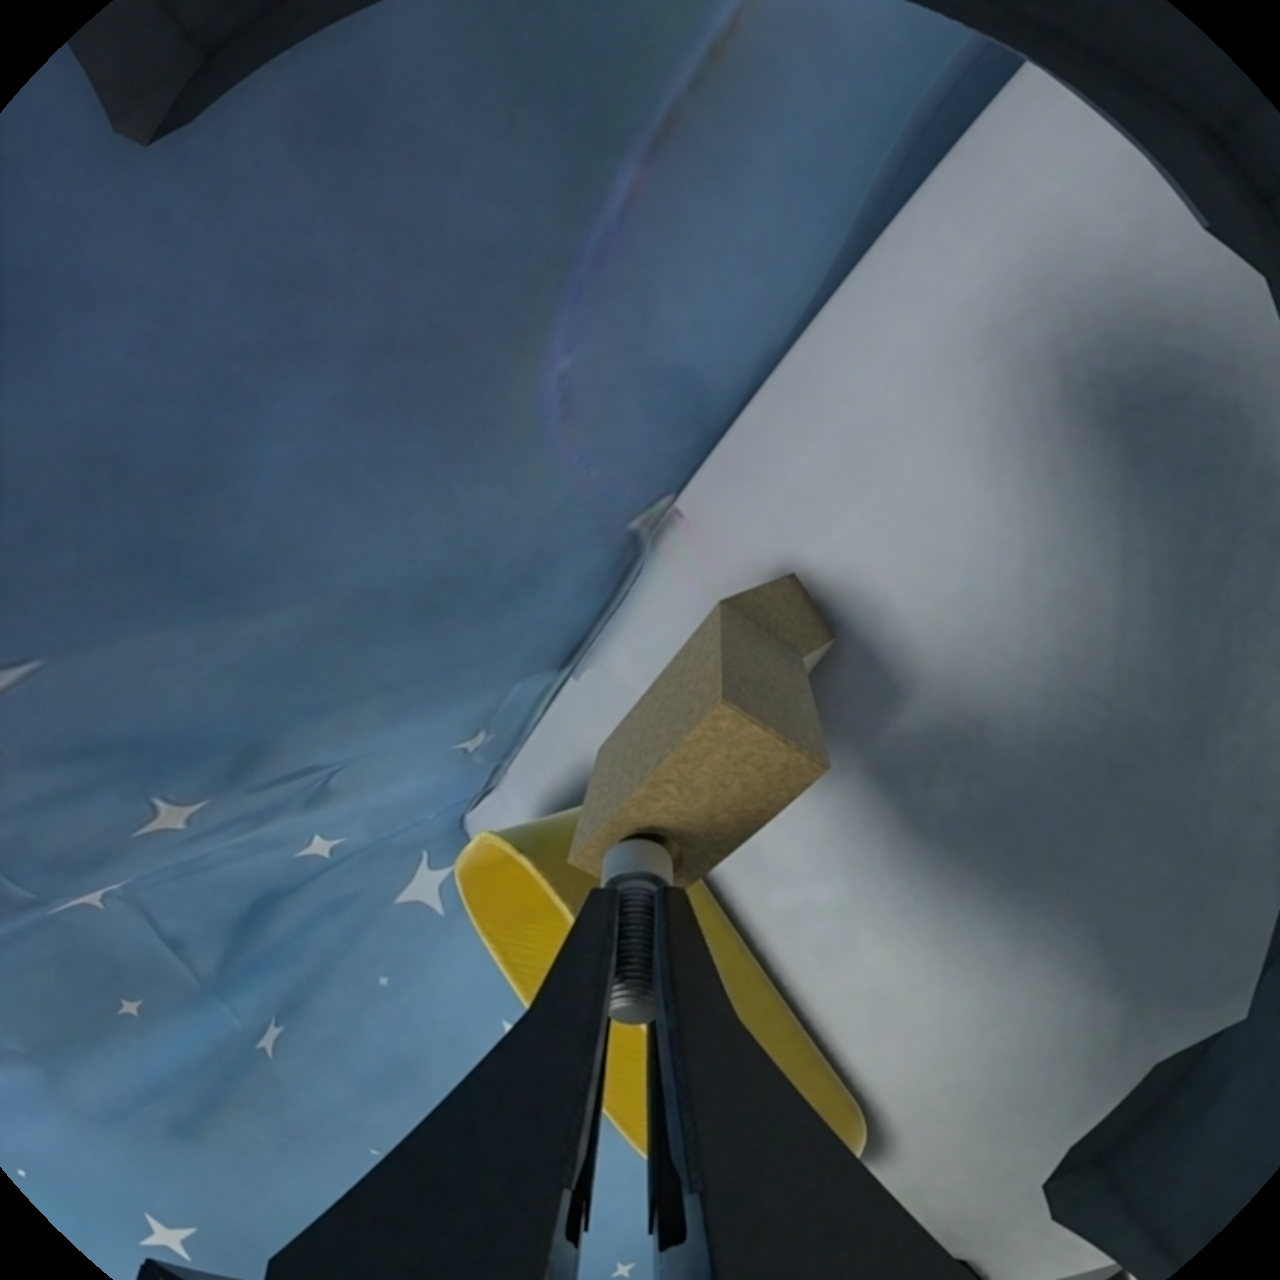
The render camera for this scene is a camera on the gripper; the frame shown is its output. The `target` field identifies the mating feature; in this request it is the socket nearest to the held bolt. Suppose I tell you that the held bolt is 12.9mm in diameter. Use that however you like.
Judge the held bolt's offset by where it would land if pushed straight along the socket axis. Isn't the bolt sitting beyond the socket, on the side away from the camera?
No
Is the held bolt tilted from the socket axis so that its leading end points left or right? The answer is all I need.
left
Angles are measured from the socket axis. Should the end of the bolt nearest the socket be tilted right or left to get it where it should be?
right
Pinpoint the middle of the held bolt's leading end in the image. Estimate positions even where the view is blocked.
[637, 860]
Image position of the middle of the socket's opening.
[648, 856]
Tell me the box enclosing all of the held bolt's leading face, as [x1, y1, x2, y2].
[603, 837, 672, 881]
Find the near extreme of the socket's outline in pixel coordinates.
[652, 832]
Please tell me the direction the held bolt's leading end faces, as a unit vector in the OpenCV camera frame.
[0.02, -0.46, 0.89]
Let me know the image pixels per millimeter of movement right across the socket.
5.1
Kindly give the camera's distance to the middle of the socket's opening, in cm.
11.5 cm
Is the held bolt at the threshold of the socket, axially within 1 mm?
no
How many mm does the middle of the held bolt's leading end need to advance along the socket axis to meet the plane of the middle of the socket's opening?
3.8 mm
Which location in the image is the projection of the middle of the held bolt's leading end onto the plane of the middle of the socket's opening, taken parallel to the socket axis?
[640, 845]
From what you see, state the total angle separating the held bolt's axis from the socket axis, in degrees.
5 degrees
